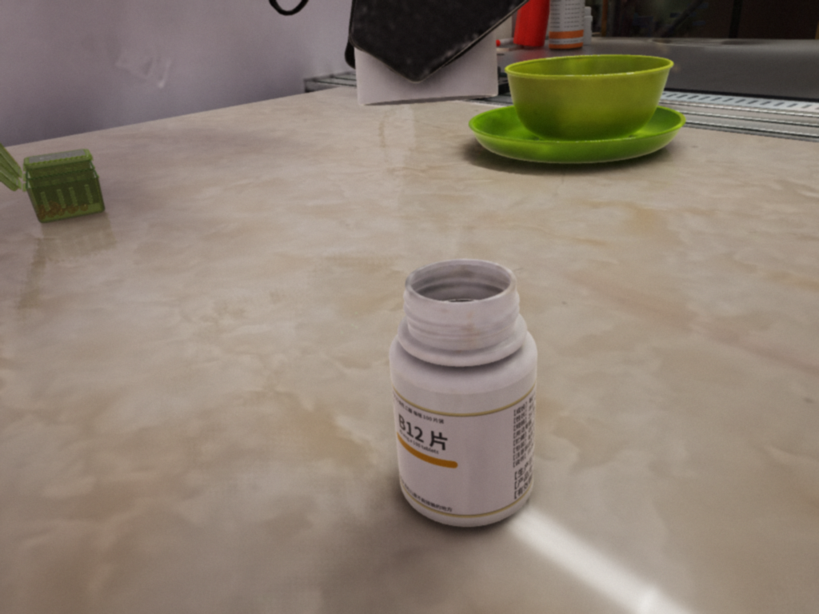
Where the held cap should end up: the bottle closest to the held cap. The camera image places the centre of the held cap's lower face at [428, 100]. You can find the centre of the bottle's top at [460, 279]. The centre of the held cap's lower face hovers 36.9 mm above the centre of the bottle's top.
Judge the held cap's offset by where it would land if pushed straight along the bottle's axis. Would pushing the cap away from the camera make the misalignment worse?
Yes

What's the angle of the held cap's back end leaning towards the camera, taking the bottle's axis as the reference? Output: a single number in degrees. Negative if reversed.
-11.0

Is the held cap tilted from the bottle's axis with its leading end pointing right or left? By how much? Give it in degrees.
right, 0.9°

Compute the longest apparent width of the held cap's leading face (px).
141 px

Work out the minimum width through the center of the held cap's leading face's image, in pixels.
6 px

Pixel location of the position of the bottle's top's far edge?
[458, 257]

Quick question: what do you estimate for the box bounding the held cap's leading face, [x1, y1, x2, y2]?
[358, 94, 498, 105]

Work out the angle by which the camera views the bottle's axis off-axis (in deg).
65.7°

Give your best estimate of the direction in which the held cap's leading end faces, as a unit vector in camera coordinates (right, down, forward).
[0.07, 0.96, 0.27]

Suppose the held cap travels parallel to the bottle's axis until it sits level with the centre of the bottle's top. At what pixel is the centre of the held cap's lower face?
[435, 265]
